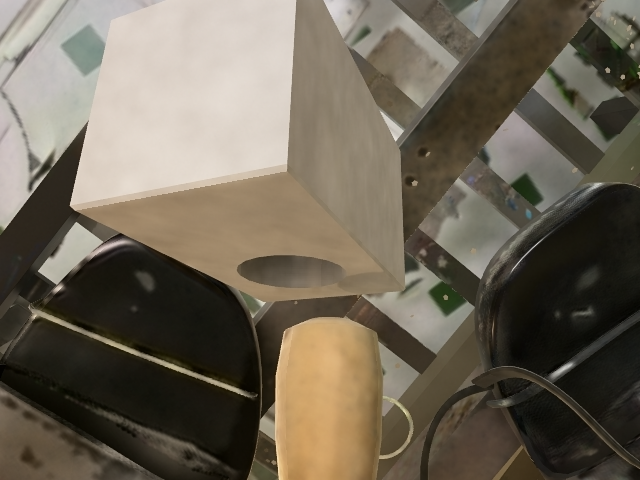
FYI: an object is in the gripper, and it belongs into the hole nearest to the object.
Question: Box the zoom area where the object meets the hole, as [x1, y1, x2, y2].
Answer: [190, 180, 490, 480]
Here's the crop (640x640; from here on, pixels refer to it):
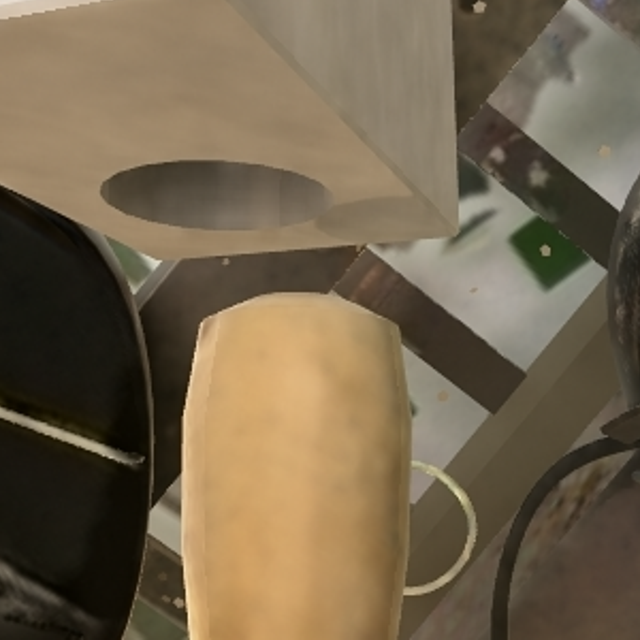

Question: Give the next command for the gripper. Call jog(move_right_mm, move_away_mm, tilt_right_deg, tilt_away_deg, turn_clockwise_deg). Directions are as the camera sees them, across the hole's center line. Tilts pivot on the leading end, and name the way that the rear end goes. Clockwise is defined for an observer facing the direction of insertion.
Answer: jog(-8.8, -2.3, 0, 0, 0)
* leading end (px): [300, 302]
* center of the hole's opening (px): [217, 199]
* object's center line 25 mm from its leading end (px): [294, 568]
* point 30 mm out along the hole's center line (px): [202, 508]
